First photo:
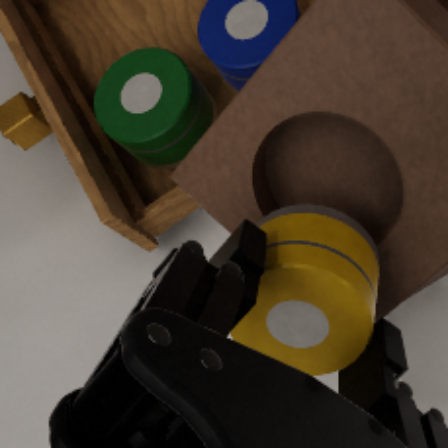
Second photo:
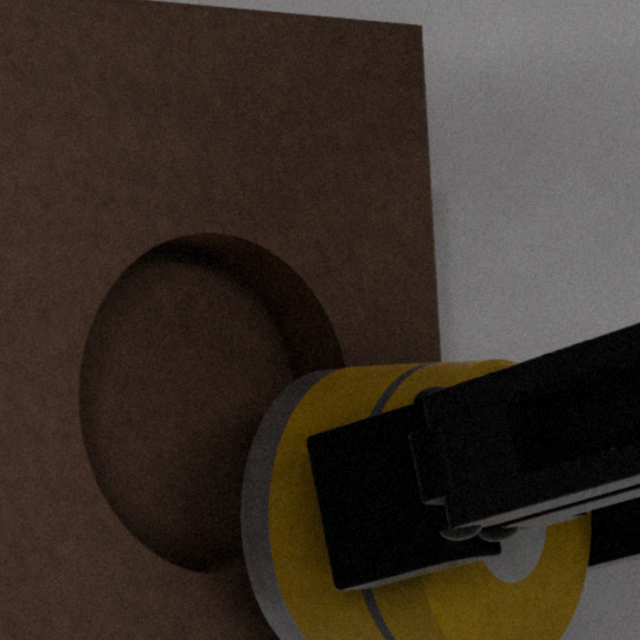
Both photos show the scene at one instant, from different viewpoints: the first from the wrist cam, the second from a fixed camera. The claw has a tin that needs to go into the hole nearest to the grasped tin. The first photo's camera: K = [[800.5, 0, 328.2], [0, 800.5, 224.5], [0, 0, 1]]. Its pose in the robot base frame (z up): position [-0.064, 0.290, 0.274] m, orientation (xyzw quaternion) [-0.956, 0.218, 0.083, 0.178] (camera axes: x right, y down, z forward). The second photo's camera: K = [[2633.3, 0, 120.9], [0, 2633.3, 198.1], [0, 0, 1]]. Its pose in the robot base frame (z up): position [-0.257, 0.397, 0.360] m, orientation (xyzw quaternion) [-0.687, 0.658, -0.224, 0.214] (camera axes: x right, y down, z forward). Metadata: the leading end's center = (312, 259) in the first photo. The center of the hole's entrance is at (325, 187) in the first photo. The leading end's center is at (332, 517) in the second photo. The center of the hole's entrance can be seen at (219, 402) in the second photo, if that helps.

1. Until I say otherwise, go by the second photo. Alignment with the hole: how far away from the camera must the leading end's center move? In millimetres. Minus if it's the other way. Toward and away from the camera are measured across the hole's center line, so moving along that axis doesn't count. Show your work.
The second photo: leading end at (332, 517), hole at (219, 402)
The first photo: leading end at (312, 259), hole at (325, 187)
Let g be the gap along the axis, d the offset away from the second photo's camera, and s the offset downward in the second photo
s ≈ 15.5 mm
In the second photo it looks 12.9 mm out along the axis: 0.61 g + 0.79 d - 0.03 s = 12.9
In the first photo it looks 8.8 mm across the axis (right is positive): 0.99 d - 0.1 s = 8.8
Solving: g = 8.4 mm, d = 10.5 mm
Answer: -10.5

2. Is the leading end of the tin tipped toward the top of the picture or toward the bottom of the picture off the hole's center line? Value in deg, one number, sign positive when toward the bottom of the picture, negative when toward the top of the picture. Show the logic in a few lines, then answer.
Leading end at (332, 517)
10 mm back along its center line: (396, 516)
If it were straight, that would be at (383, 515)
The difference has a component of 2.5 px toward the bottom of the picture
At about 8.07 px/mm, that's 2.5 / 8.07 = 0.3 mm
Its back end leans asin(0.3 / 10) = 2° that way, so its leading end points toward the top of the picture
Answer: -2

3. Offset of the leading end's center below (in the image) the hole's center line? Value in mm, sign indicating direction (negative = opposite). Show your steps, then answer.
Leading end at (332, 517), hole at (219, 402)
Gap along the axis ≈ 8.3 mm
Pushed straight in, it lands at (291, 518)
Its miss has a component of 120.5 px toward the bottom of the picture
Scale that way ≈ 7.77 px/mm
Offset = 120.5 / 7.77 = 15.5 mm
Answer: 15.5

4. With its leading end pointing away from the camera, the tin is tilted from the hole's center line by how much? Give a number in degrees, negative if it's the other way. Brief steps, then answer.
Leading end at (332, 517)
10 mm back along its center line: (396, 516)
If it were straight, that would be at (383, 515)
The difference has a component of 13.5 px further from the camera
At about 6.07 px/mm, that's 13.5 / 6.07 = 2.2 mm
Its back end leans asin(2.2 / 10) = 13° that way, so its leading end points nearer to the camera
Answer: -13
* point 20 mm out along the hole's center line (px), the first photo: (304, 217)
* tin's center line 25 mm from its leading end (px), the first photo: (298, 319)
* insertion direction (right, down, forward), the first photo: [0.27, -0.42, 0.87]
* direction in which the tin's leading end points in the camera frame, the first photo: [0.12, -0.57, 0.81]
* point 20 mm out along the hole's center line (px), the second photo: (318, 393)
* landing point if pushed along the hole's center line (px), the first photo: (320, 246)

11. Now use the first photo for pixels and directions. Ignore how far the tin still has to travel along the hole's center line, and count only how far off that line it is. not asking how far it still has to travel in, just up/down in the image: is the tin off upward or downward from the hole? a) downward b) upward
a

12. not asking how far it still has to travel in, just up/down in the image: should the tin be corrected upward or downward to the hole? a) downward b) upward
b
